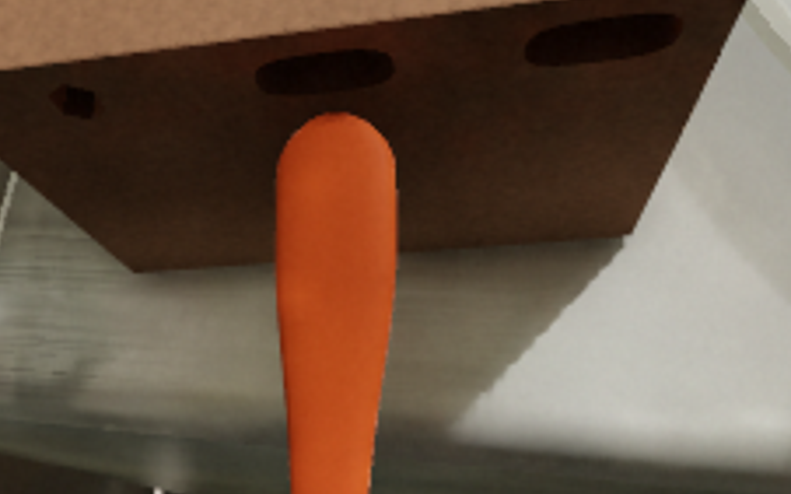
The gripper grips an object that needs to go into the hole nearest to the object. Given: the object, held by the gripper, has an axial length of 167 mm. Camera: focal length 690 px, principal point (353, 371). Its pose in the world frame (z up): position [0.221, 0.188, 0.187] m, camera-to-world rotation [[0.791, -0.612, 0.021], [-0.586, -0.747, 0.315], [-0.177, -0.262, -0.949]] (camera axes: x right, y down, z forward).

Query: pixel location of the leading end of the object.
(335, 120)

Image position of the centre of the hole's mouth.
(323, 73)

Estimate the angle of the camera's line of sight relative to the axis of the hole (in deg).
51

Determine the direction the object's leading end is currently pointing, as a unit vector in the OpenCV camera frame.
[-0.01, -0.99, 0.16]

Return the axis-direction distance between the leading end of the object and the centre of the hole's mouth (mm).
7

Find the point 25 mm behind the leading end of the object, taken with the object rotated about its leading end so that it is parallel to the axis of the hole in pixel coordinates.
(334, 240)

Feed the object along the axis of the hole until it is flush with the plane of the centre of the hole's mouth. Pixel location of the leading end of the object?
(335, 89)

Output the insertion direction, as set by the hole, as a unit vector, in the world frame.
[0.59, 0.81, 0.00]

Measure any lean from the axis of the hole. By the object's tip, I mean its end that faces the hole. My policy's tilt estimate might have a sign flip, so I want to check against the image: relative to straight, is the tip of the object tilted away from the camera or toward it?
The tip is tilted toward the camera.

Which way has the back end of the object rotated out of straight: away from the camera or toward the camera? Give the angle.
Away from the camera, 7°

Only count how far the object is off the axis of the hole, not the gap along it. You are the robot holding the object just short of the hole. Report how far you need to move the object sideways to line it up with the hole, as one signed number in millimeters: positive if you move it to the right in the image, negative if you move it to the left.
-2 mm

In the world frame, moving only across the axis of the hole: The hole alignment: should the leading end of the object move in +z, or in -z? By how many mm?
5 mm +z

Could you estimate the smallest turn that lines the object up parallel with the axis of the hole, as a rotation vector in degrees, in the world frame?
[-5, 4, 1]

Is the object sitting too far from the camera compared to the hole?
Yes
